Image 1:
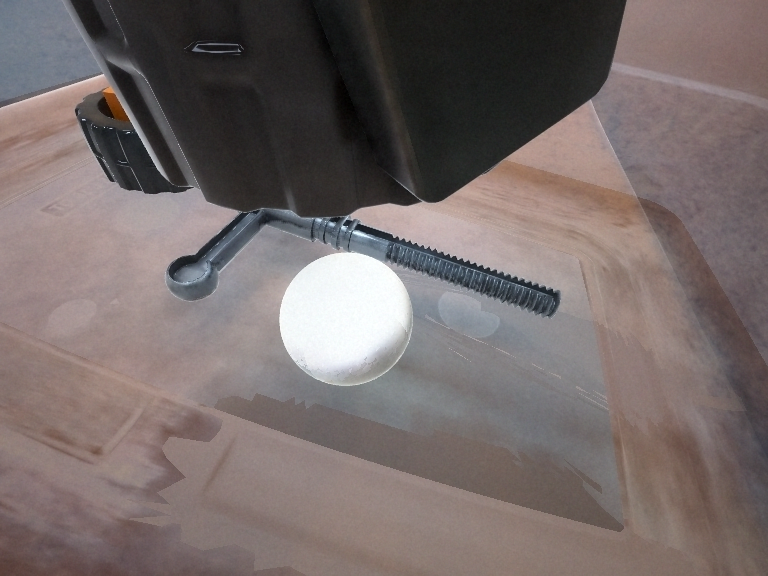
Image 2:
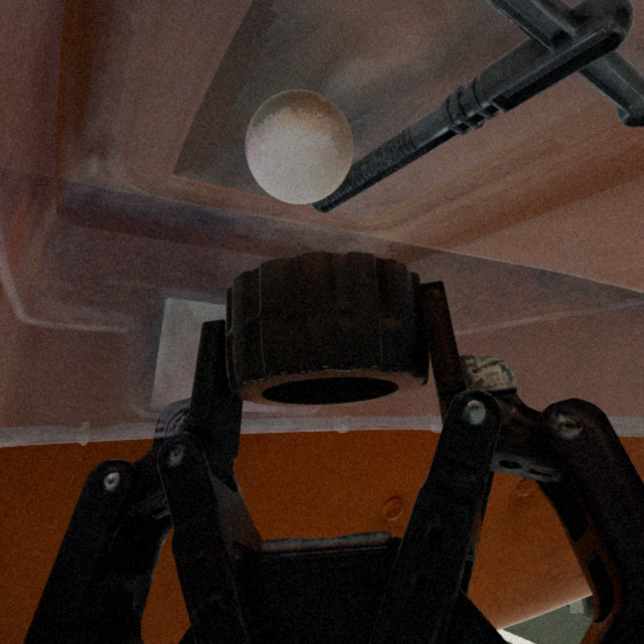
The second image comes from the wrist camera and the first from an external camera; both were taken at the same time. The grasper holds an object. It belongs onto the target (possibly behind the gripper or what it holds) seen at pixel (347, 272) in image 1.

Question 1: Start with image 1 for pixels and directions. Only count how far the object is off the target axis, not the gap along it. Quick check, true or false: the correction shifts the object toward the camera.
True

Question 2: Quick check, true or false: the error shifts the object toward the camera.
False

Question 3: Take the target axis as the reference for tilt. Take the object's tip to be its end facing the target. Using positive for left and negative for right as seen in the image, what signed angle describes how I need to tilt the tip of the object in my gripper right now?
6°

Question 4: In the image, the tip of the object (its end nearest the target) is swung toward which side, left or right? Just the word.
right

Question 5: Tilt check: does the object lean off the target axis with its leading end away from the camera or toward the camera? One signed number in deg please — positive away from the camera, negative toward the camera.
1

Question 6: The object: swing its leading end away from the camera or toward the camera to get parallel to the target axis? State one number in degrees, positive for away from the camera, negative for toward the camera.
-1
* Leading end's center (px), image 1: [341, 116]
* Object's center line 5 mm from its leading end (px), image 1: [337, 85]
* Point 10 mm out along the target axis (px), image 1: [347, 240]
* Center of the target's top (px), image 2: [302, 197]
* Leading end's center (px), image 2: [324, 293]
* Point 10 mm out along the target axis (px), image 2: [303, 225]
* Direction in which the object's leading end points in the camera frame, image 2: [-0.05, -0.94, 0.33]
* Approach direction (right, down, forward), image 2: [-0.05, -0.97, 0.22]
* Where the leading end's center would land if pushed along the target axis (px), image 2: [318, 196]
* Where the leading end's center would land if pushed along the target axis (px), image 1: [343, 256]

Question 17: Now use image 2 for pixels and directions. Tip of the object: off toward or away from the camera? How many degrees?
Away, 6°
